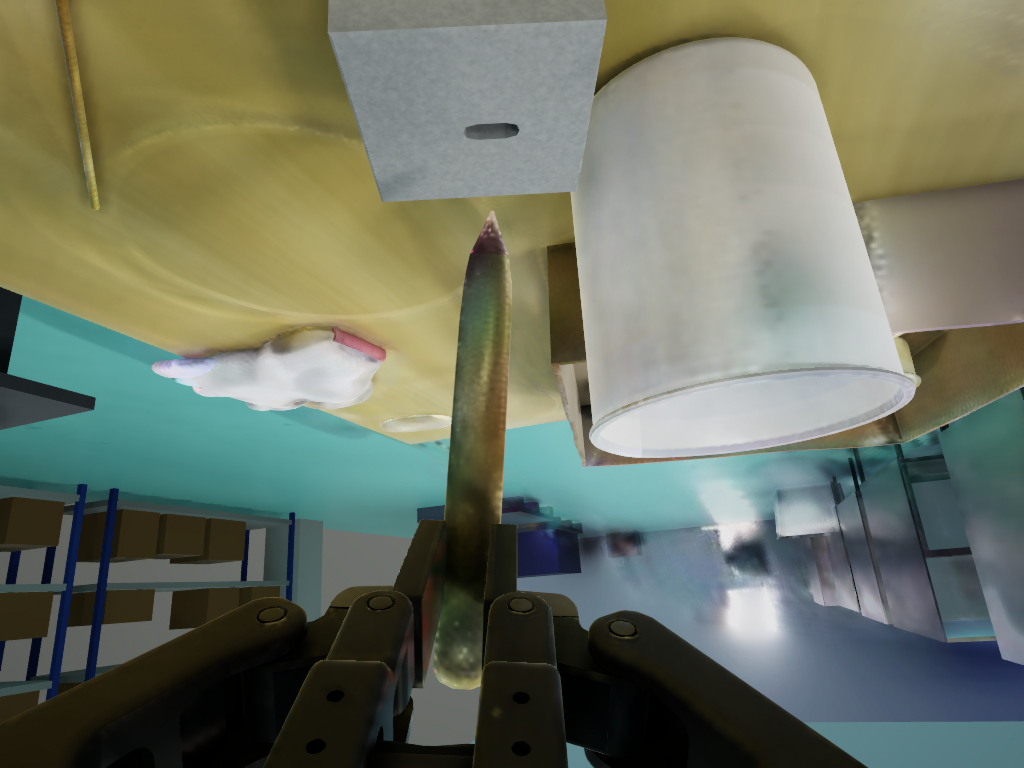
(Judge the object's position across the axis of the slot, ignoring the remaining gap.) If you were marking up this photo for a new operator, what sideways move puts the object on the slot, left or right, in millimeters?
Right, 1 mm
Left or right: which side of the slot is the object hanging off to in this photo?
left
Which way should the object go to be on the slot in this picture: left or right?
right
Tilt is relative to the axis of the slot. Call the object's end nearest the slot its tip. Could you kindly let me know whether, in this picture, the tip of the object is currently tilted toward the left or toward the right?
The tip is tilted toward the right.
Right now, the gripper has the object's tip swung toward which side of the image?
Right
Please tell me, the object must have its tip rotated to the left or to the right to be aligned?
To the left.
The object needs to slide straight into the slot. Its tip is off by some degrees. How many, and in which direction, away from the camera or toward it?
3.3 degrees, toward the camera.
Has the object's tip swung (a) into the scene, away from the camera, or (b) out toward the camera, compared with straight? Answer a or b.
b
